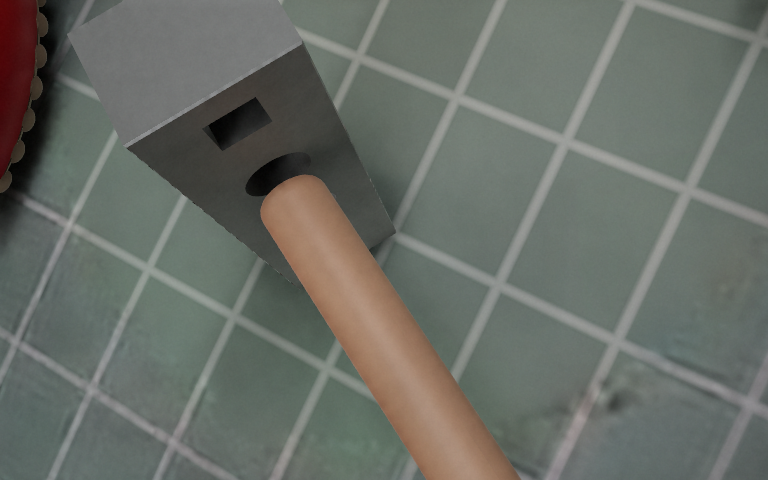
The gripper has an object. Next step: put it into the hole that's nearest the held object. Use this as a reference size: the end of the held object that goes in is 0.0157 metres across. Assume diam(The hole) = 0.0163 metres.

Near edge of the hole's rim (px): (270, 161)
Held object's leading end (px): (285, 190)
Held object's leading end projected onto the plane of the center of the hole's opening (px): (273, 168)
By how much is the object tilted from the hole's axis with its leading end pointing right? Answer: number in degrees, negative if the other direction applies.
-3
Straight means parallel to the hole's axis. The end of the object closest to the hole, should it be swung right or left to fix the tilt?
It should be swung right.
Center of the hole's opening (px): (278, 174)
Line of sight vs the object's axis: 68°
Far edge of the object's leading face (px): (291, 200)
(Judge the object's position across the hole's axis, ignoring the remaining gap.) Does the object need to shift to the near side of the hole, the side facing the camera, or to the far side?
far
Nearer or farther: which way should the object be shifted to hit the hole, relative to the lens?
Farther
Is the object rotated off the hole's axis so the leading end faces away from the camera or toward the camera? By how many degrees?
Toward, 1°
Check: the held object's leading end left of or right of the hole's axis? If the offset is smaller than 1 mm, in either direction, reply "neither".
neither
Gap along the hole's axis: 5.9 mm
